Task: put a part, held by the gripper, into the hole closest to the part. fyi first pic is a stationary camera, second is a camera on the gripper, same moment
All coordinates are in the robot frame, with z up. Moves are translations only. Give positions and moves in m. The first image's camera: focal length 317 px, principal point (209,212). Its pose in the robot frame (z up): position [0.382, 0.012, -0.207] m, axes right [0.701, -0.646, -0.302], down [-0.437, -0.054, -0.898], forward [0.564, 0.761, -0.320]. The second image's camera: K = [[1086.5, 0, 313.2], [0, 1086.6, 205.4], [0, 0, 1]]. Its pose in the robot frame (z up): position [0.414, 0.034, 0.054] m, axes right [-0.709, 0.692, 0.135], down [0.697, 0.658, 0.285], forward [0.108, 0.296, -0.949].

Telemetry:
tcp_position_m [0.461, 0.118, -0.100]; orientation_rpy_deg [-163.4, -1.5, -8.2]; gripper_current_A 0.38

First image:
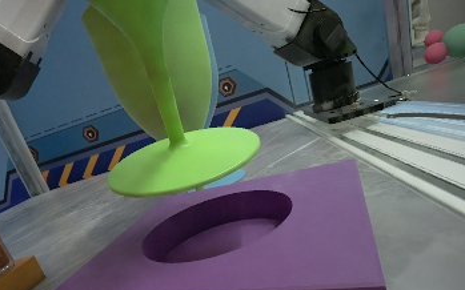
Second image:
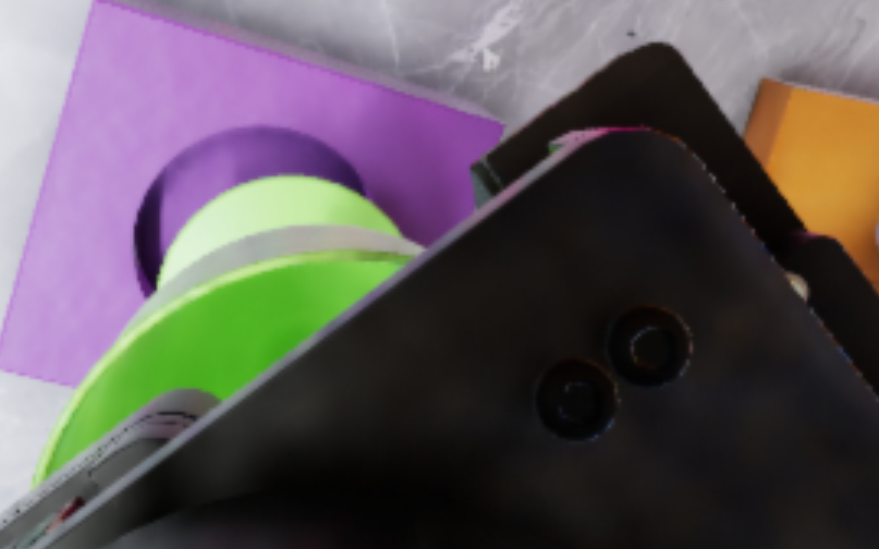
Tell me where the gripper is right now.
[0.461, 0.118, -0.100]

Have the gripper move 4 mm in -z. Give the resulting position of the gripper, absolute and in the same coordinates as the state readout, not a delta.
[0.461, 0.118, -0.104]
